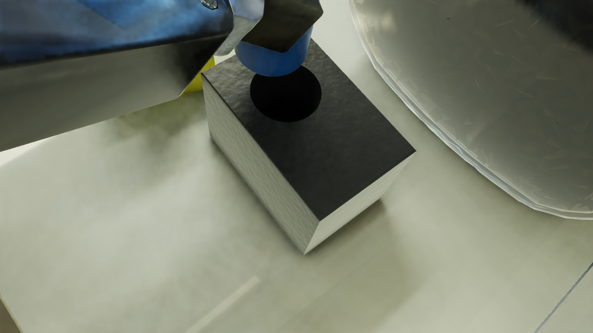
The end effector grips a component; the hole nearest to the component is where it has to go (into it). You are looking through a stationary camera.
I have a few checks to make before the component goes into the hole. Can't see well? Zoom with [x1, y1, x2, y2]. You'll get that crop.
[210, 0, 390, 180]
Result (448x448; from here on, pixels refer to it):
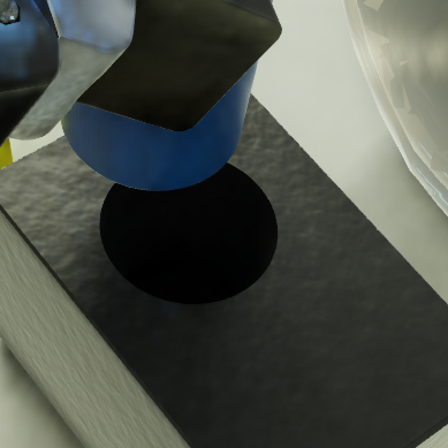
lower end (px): (151, 117)
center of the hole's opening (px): (189, 226)
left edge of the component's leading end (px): (59, 103)
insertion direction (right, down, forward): [-0.10, 0.42, 0.90]
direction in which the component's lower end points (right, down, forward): [-0.14, 0.42, 0.90]
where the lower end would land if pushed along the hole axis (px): (145, 184)
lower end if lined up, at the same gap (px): (198, 161)
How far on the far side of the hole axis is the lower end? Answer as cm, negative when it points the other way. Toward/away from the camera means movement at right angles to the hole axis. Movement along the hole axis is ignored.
0.8
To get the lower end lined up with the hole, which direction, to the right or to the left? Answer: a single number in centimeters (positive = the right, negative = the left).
0.8
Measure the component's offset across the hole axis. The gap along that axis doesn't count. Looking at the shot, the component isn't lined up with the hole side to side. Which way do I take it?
Right
